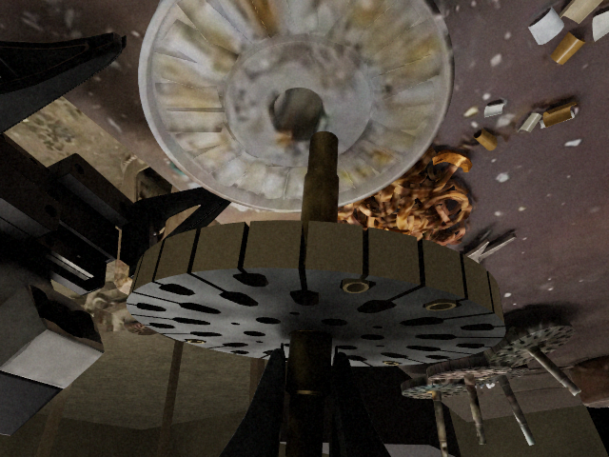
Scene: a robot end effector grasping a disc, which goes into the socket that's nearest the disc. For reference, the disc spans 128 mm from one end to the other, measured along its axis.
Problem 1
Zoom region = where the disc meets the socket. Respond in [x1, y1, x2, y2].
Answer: [230, 30, 410, 210]
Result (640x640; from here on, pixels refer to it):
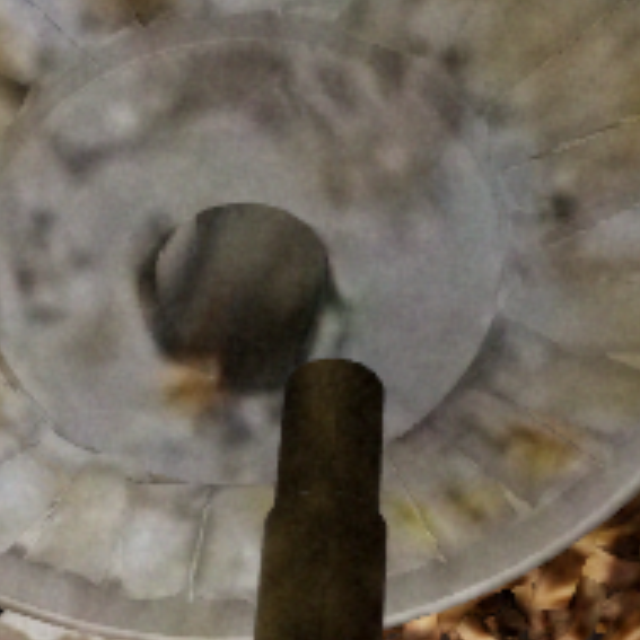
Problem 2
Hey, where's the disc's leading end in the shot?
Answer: [334, 391]
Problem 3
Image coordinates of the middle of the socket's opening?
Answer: [243, 295]
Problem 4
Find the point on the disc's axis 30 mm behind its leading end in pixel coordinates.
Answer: [321, 583]
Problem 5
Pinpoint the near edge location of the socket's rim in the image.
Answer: [232, 205]
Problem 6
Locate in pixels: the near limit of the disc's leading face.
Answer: [331, 356]
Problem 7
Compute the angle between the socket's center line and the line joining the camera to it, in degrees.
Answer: 36°
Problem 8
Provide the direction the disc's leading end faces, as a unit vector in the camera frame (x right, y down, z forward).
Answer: [0.07, -0.88, 0.47]
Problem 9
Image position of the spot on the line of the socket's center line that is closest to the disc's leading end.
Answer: [244, 306]
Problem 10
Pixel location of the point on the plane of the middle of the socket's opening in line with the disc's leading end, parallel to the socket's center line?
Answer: [333, 380]
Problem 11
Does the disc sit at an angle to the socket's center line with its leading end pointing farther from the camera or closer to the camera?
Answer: Closer
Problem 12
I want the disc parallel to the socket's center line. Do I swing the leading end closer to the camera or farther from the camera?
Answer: Farther
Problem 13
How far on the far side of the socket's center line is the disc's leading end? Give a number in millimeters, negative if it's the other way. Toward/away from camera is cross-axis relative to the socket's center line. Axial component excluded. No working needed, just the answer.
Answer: 14.6
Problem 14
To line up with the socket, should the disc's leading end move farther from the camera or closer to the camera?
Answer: Closer
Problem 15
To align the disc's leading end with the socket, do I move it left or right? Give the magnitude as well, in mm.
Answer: Left, 10.4 mm
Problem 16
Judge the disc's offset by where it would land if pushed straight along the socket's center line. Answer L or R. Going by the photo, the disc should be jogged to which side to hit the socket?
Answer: L
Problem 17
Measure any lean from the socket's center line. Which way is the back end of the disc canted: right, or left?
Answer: It's canted left.
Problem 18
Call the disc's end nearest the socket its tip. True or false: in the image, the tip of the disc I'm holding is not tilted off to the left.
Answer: True
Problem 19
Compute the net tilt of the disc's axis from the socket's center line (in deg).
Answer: 12°
